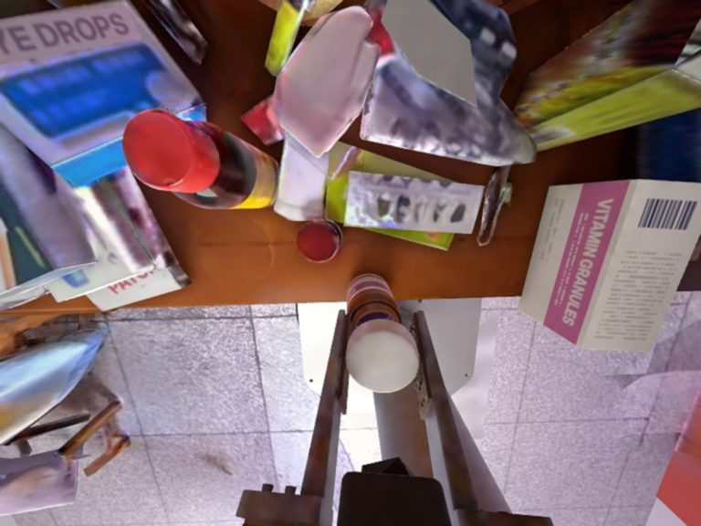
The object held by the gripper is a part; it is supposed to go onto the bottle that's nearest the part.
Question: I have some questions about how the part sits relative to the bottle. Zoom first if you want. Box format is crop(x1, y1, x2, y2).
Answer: crop(340, 290, 450, 400)
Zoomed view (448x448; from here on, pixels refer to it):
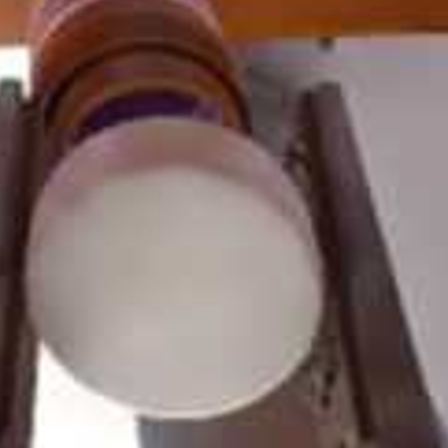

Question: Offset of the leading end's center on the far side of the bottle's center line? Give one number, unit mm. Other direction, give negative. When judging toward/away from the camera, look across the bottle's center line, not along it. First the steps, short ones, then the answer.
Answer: Leading end at (170, 243), bottle at (152, 174)
Gap along the axis ≈ 17.5 mm
Pushed straight on, it lands at (153, 172)
Its miss has a component of 1.1 px closer to the camera
Scale that way ≈ 5.99 px/mm
Offset = 1.1 / 5.99 = 0.2 mm
So: -0.2

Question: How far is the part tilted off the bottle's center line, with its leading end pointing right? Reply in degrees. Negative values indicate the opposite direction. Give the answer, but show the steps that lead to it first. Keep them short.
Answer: Leading end at (170, 243)
10 mm back along its center line: (172, 293)
If it were straight, that would be at (181, 293)
The difference has a component of 8.5 px left
At about 8.17 px/mm, that's 8.5 / 8.17 = 1.0 mm
Its back end leans asin(1.0 / 10) = 6° that way, so its leading end points right
So: 6
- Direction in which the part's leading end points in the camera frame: [0.09, -0.25, 0.96]
